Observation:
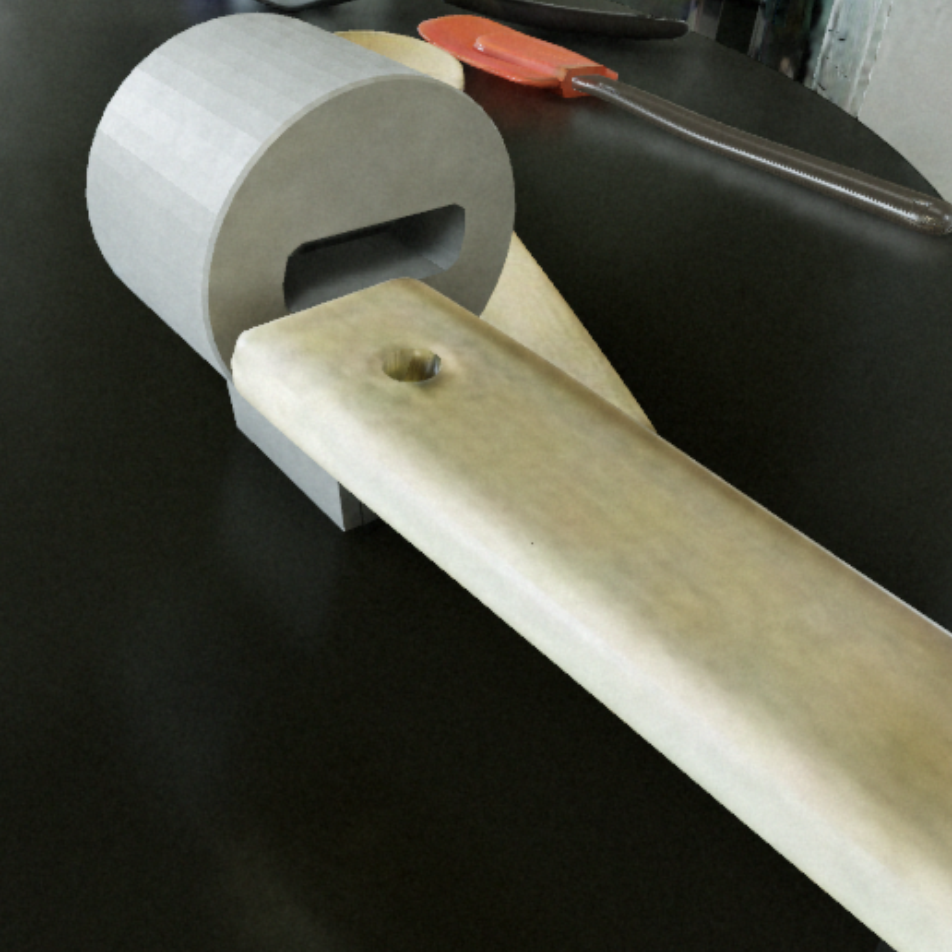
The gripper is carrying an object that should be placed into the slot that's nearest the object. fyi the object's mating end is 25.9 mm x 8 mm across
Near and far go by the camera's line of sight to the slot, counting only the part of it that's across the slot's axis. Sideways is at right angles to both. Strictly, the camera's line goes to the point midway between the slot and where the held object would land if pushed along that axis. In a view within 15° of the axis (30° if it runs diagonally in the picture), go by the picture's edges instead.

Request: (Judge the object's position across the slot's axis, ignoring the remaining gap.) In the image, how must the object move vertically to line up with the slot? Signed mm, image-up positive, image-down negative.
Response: +10 mm
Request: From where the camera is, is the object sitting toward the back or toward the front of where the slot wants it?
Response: front
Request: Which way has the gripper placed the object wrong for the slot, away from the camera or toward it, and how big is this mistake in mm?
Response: Toward the camera, 8 mm.
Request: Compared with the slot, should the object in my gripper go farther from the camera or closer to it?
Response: It should go farther from the camera.
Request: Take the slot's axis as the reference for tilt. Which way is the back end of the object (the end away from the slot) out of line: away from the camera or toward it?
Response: Away from the camera
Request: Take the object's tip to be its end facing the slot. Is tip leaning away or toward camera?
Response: toward
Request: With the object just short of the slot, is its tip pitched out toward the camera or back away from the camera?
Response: Out toward the camera
